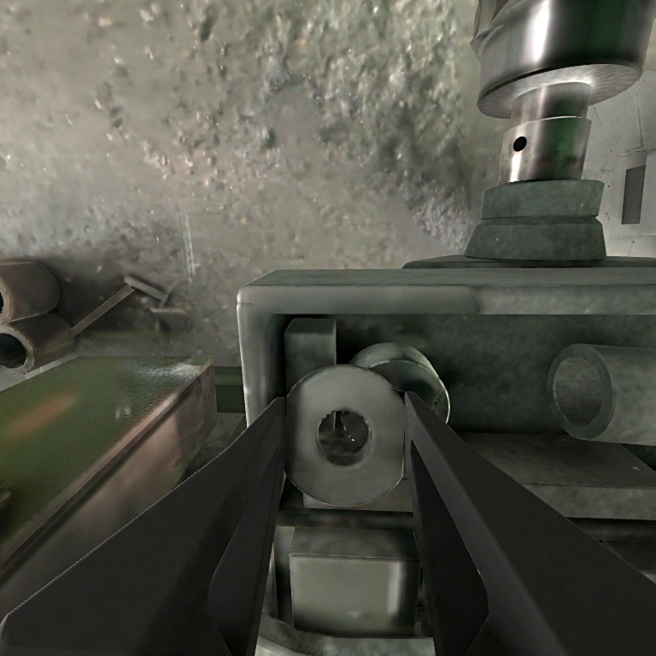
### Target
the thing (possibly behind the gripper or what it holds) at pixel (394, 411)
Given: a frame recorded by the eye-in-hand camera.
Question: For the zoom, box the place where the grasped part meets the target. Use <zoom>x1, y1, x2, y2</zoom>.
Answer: <zoom>180, 230, 540, 590</zoom>
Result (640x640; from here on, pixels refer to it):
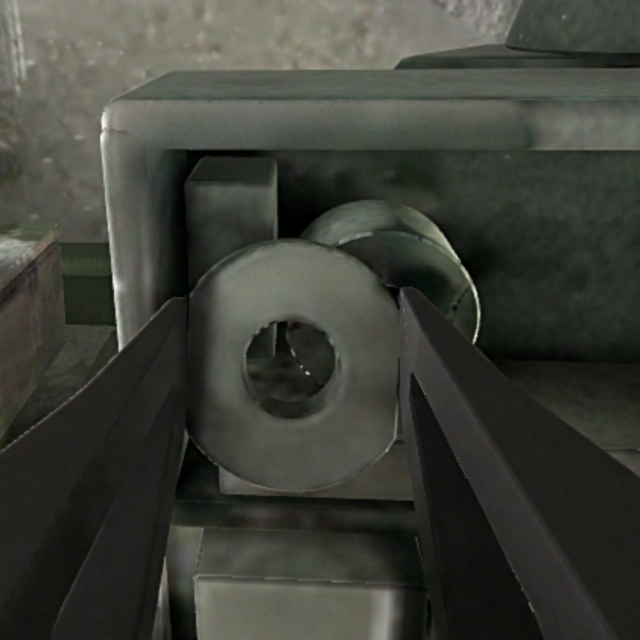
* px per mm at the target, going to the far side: 4.3
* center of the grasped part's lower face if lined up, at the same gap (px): (387, 347)
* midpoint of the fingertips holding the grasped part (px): (292, 317)
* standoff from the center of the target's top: 9.2 mm
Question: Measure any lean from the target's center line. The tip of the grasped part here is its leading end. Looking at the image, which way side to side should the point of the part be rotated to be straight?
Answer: Right
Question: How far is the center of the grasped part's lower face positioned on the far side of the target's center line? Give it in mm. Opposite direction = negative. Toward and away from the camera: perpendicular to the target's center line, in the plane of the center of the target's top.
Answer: 0.1
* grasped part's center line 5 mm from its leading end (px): (290, 364)
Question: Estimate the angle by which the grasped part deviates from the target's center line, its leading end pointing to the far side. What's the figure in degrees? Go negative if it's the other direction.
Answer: 15
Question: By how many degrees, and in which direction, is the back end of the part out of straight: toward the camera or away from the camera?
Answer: 15°, toward the camera
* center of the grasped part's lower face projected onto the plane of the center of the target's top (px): (291, 330)
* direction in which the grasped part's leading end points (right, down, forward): [0.06, -0.01, 1.00]
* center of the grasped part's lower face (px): (290, 356)
